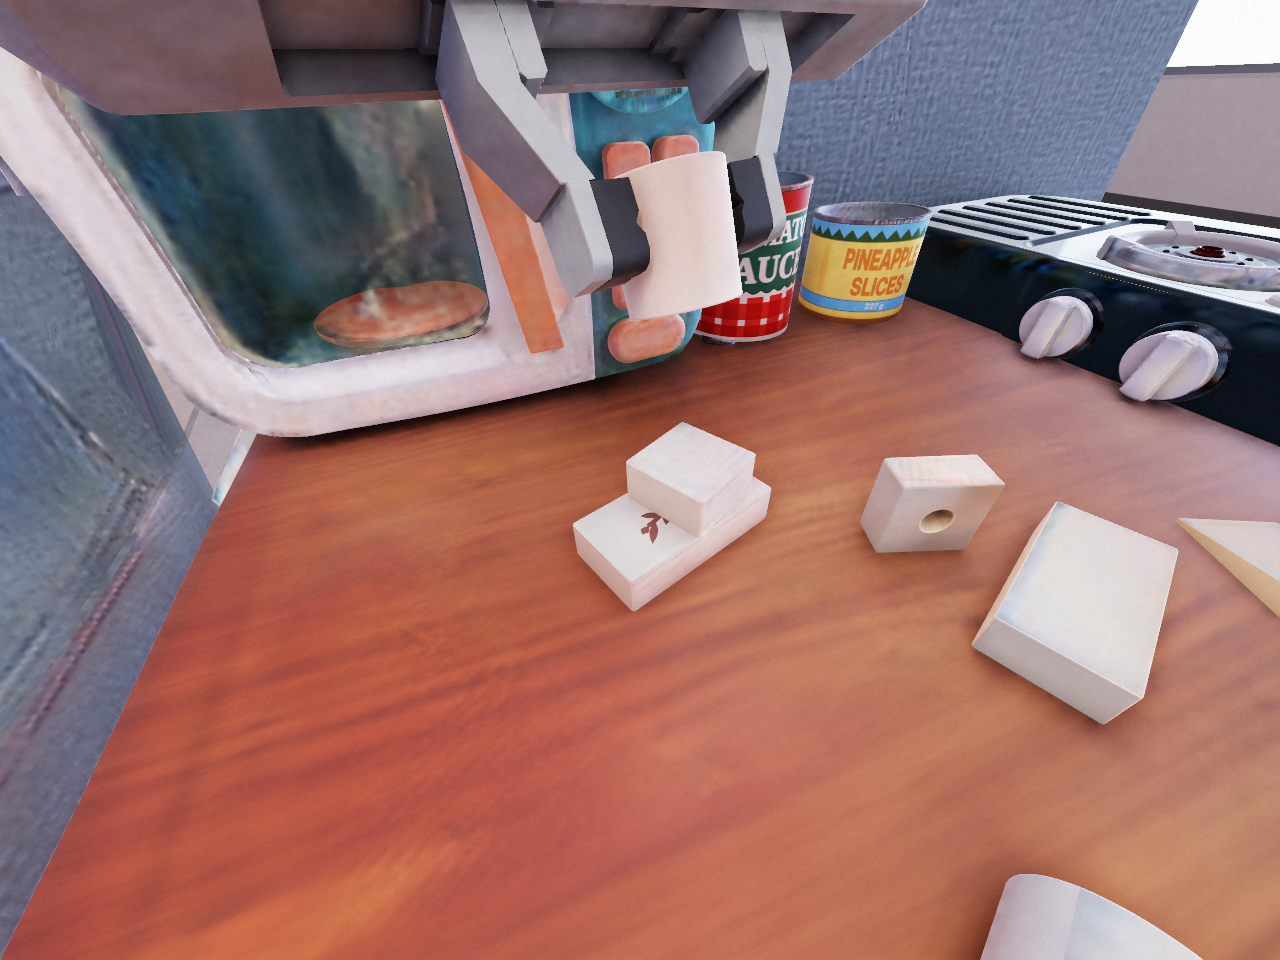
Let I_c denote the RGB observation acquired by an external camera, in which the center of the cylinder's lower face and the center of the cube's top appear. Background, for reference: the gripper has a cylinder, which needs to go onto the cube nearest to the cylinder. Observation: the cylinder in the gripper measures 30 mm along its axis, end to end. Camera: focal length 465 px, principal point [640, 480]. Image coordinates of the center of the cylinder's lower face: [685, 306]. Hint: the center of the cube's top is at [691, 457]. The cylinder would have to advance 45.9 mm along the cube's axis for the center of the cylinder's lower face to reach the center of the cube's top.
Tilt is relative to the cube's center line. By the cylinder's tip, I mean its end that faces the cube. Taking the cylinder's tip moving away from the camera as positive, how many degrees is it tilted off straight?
-15°
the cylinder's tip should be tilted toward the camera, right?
no
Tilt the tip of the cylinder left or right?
Left
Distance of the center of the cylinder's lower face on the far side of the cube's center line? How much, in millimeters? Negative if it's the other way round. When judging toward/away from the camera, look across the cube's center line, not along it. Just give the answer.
3.3
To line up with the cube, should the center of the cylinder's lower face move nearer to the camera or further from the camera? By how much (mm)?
3.3 mm nearer
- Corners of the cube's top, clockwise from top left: [623, 461], [682, 420], [757, 453], [702, 503]
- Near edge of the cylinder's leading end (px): [680, 314]
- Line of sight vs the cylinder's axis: 85 degrees
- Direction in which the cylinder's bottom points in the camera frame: [0.22, 0.89, 0.40]
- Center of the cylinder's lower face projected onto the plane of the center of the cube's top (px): [680, 450]
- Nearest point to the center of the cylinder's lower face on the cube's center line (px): [698, 311]
